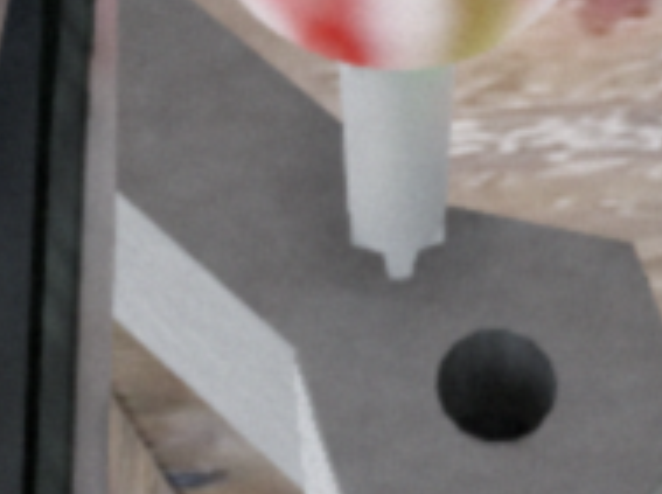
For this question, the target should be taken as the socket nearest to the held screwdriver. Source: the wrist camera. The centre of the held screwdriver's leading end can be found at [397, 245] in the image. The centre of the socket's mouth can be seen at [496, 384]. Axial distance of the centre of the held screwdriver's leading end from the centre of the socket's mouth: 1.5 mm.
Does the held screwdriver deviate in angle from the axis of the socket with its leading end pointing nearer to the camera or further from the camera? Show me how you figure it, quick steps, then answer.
If it were straight, the held screwdriver would be seen about 23° from end-on
It's seen about 12° from end-on
Its rear end leans 23 - 12 = 11° nearer to the camera, so its leading end points further from the camera
Answer: further
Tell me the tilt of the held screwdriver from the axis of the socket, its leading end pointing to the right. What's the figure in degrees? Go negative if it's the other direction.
-1
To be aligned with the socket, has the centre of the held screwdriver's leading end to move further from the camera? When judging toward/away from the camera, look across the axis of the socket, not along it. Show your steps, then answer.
Leading end at [397, 245], socket at [496, 384]
Gap along the axis ≈ 1.5 mm
Pushed straight in, it lands at [397, 254]
Its miss has a component of 126.4 px further from the camera
Scale that way ≈ 14.68 px/mm
Offset = 126.4 / 14.68 = 8.6 mm
Answer: no
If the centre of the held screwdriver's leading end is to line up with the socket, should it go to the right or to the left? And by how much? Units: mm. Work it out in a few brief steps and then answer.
Leading end at [397, 245], socket at [496, 384]
Gap along the axis ≈ 1.5 mm
Pushed straight in, it lands at [397, 254]
Its miss has a component of 101.7 px to the left
Scale that way ≈ 15.67 px/mm
Offset = 101.7 / 15.67 = 6.5 mm
Answer: right, 6.5 mm
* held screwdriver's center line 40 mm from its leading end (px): [397, 81]
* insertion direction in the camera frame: [0.06, 0.51, 0.86]
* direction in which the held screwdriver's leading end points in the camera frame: [0.06, 0.34, 0.94]
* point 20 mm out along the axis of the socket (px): [503, 262]
